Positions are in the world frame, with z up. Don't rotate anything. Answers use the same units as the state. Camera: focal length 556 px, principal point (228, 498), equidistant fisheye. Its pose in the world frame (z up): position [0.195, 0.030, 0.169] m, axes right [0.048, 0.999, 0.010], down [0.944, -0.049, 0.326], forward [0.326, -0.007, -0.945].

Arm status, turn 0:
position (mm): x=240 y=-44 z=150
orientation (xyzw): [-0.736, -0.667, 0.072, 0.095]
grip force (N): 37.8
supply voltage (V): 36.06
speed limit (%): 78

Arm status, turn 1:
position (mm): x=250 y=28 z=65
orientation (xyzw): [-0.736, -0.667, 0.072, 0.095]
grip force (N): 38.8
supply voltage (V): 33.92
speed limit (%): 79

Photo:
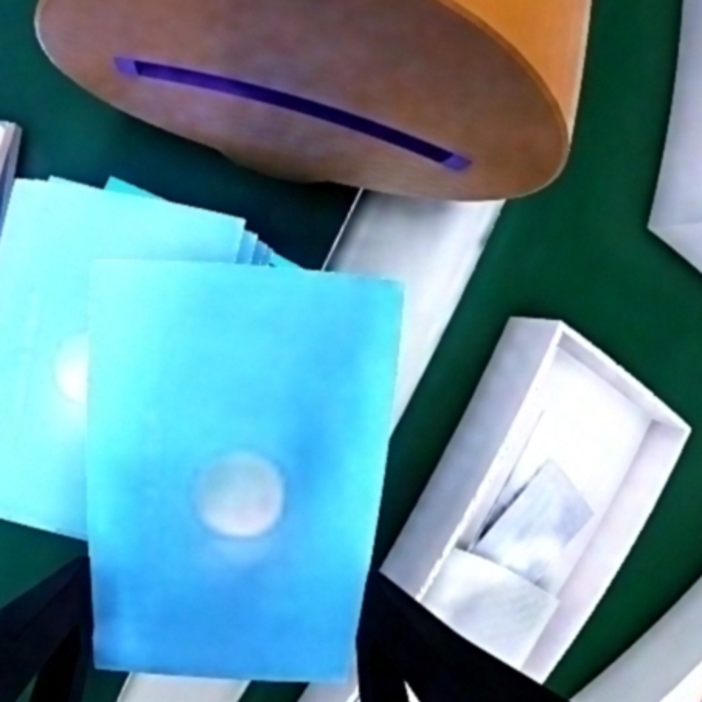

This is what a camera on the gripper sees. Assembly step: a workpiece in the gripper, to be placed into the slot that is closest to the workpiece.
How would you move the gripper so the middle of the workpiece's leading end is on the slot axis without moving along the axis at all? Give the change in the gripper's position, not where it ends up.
x=0 y=0 z=-5
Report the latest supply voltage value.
33.92 V
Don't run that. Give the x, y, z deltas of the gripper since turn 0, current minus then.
x=10 y=72 z=-85
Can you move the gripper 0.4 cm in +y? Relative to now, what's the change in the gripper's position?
x=0 y=4 z=0
